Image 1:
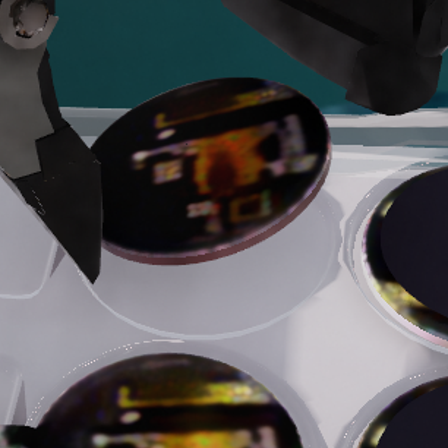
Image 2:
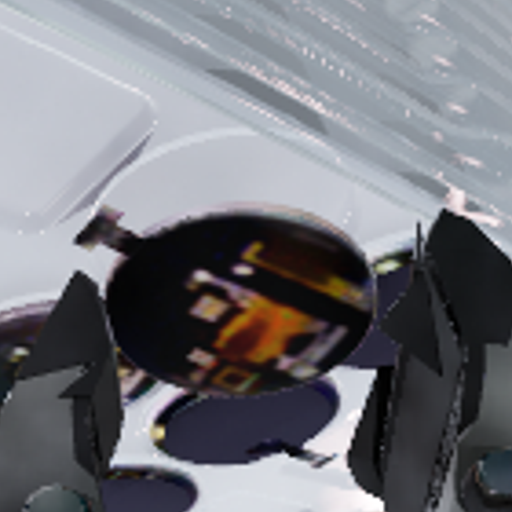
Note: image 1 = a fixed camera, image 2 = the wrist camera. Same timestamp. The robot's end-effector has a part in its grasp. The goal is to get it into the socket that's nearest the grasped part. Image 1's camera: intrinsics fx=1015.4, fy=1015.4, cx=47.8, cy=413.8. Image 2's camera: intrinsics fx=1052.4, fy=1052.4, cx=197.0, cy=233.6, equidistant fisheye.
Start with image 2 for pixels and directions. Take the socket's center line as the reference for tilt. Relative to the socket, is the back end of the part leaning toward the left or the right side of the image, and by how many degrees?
Toward the left side, 7.1 degrees
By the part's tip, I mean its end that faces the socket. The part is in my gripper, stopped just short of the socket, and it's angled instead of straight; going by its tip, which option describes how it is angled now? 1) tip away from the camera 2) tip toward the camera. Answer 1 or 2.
1
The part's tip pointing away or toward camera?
away
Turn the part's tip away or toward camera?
toward
